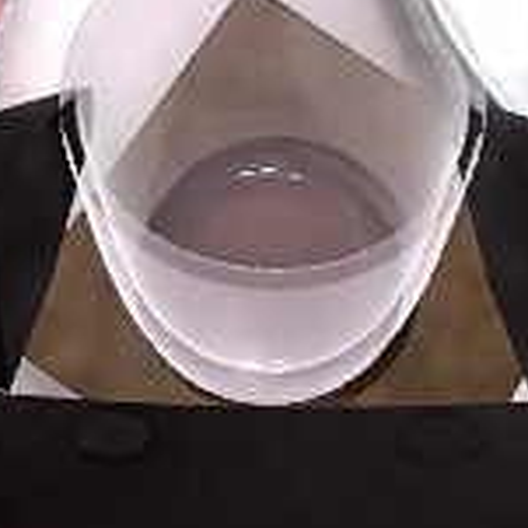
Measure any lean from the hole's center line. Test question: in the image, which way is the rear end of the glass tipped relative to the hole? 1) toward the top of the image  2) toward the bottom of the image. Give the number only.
1
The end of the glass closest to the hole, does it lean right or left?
It leans right.
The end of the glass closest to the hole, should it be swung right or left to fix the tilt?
It should be swung left.
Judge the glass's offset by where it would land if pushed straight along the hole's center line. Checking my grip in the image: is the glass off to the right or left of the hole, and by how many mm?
Left, 3 mm
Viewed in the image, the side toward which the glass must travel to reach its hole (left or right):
Right
